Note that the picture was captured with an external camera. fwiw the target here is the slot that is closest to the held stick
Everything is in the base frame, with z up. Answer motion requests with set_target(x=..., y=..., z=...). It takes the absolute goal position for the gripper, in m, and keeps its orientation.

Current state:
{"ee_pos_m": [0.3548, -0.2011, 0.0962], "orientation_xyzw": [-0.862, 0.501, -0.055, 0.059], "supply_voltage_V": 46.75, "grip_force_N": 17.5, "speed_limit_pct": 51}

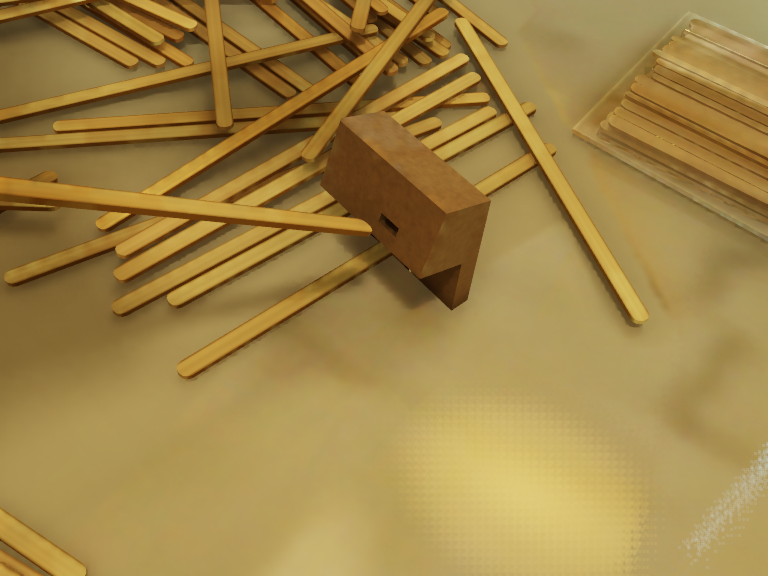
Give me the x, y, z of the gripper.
[0.3548, -0.2011, 0.0962]
